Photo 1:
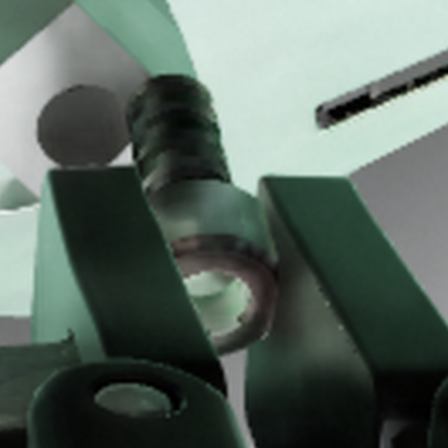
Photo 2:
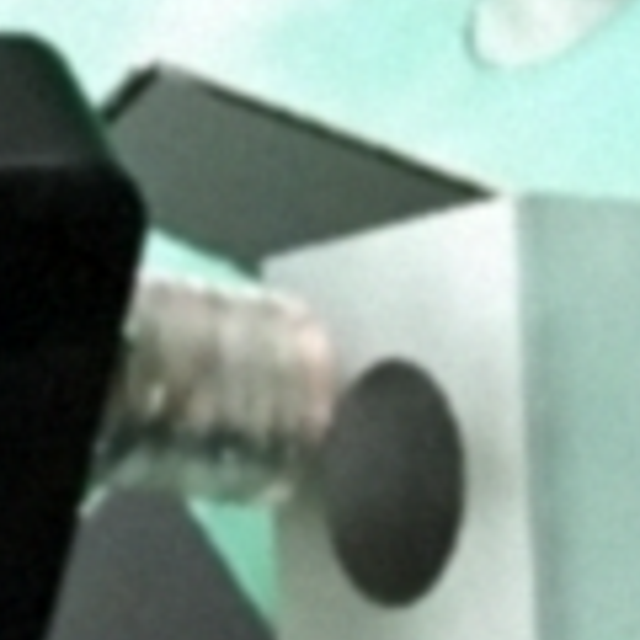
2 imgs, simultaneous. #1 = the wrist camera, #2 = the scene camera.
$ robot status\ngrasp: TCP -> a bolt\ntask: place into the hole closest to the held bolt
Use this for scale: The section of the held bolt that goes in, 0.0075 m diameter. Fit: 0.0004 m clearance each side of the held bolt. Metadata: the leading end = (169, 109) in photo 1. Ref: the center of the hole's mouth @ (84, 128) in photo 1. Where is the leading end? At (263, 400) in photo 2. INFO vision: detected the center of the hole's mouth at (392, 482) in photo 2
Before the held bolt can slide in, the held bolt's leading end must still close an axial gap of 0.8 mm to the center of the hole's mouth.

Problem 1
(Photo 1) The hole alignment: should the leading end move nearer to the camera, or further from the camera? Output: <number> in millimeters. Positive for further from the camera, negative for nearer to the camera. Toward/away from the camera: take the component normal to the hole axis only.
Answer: 0.1
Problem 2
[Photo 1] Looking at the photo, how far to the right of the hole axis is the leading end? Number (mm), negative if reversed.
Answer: 7.4
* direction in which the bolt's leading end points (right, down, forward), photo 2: [0.82, 0.18, 0.54]
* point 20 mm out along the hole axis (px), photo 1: (114, 257)
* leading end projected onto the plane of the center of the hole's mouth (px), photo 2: (281, 401)
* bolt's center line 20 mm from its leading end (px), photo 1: (201, 268)
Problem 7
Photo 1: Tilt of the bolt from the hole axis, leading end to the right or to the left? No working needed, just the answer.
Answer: right
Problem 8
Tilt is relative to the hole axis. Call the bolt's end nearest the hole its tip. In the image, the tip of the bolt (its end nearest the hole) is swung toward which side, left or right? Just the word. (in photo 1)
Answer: right
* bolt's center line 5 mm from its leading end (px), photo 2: (149, 381)
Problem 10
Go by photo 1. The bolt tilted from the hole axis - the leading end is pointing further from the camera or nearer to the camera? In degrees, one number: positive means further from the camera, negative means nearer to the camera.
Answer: -8
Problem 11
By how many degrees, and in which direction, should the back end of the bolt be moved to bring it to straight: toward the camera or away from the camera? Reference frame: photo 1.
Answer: 8°, toward the camera
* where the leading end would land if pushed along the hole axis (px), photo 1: (168, 105)
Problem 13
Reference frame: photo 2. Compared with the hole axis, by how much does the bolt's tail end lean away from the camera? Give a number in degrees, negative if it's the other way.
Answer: -6
